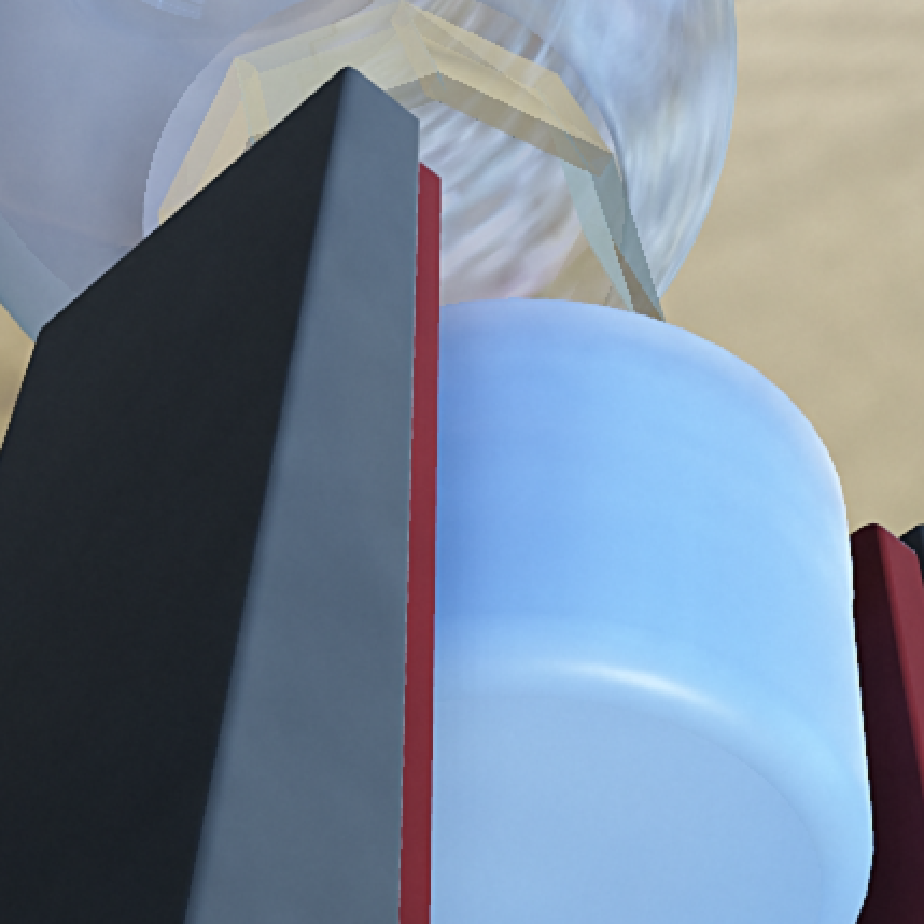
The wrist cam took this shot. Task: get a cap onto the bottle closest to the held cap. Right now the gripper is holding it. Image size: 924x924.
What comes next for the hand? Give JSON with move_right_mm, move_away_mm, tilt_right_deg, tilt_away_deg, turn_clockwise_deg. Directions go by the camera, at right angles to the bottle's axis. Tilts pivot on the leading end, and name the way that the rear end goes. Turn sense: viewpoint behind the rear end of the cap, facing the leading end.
{"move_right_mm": -1.5, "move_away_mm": -9.0, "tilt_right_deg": 15, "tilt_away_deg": -19, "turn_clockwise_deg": 0}
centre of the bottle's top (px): (419, 319)
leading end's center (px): (525, 526)
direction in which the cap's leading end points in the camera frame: [0.04, -0.62, 0.78]
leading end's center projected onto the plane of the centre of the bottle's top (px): (499, 458)
